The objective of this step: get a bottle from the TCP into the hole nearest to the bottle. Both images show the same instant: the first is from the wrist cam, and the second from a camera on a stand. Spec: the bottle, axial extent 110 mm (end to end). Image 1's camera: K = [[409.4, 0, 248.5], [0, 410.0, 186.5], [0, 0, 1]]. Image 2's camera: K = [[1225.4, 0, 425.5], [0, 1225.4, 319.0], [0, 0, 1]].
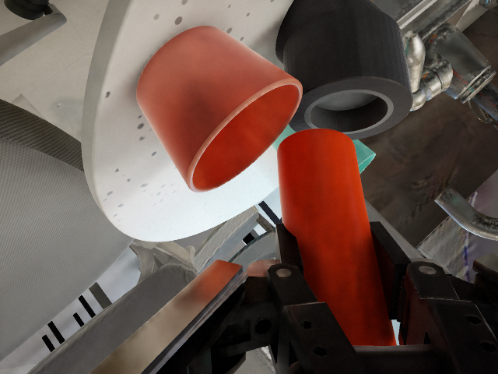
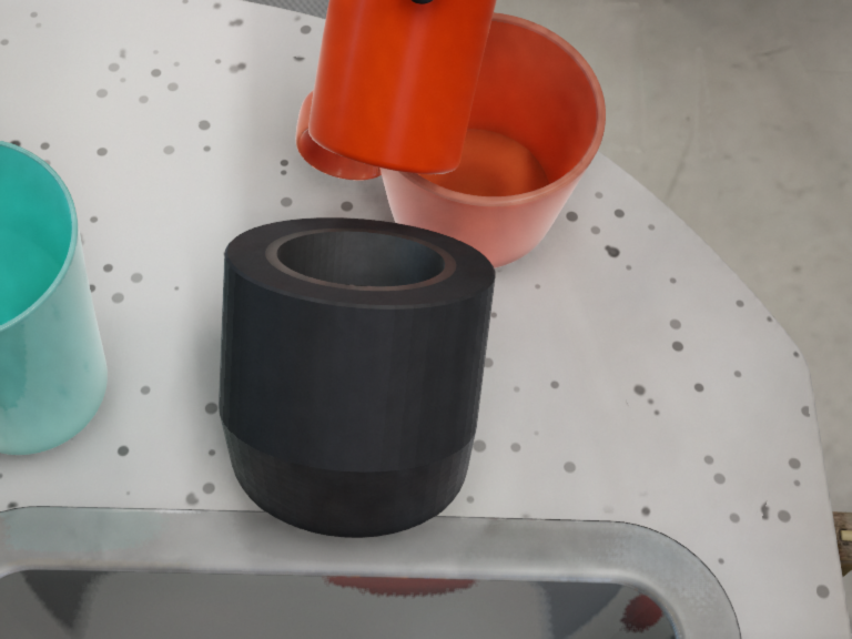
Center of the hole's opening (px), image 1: (347, 114)
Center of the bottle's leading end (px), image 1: (315, 149)
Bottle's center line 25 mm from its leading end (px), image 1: (319, 199)
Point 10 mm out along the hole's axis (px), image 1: (349, 133)
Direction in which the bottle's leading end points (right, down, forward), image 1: [0.01, -0.88, 0.47]
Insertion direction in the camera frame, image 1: [-0.01, -0.94, 0.35]
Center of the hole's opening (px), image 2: (361, 257)
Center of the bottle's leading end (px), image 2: (382, 152)
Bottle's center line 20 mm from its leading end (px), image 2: (403, 62)
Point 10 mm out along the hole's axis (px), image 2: (365, 211)
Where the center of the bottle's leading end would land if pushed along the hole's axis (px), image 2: (375, 234)
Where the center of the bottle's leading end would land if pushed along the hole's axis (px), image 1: (312, 112)
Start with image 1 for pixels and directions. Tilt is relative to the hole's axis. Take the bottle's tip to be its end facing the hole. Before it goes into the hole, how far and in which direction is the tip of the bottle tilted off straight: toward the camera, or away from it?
8° away from the camera
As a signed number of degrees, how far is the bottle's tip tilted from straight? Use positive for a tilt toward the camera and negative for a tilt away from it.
-8°
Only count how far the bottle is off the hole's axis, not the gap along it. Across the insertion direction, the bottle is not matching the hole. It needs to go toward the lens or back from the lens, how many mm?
Back from the lens, 6.1 mm.
